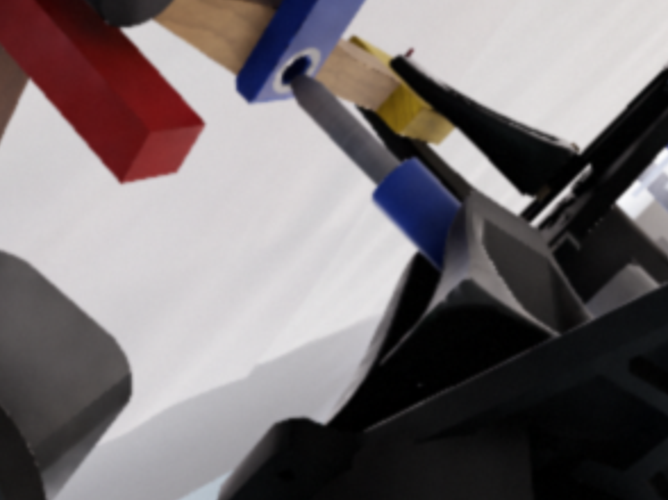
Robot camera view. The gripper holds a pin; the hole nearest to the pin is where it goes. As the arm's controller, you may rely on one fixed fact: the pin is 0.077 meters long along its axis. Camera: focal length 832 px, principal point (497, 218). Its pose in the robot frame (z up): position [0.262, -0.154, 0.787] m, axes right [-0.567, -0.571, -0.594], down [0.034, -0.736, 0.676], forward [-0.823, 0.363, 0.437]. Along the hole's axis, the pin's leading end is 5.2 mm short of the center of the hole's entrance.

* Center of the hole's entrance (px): (296, 70)
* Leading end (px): (296, 79)
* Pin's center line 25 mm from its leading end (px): (366, 151)
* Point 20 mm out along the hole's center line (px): (349, 124)
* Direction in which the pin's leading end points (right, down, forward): [-0.70, -0.71, 0.09]
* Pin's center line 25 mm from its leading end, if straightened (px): (365, 150)
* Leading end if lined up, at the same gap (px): (310, 84)
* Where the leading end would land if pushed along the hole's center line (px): (282, 65)
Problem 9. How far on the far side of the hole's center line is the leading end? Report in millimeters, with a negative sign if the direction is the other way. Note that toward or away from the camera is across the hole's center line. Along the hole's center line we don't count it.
-7
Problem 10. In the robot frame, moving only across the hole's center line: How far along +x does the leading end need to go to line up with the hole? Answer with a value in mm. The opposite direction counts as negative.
-7
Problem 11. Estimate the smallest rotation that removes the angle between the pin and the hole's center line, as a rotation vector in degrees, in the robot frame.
[2, -1, 3]
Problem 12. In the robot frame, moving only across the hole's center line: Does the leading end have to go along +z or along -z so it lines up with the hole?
+z
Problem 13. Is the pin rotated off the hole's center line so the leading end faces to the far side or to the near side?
Near side
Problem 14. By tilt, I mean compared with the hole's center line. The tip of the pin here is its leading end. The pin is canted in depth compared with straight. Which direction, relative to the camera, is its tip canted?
Toward the camera
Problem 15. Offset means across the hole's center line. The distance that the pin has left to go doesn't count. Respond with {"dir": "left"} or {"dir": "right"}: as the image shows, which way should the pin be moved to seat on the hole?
{"dir": "right"}
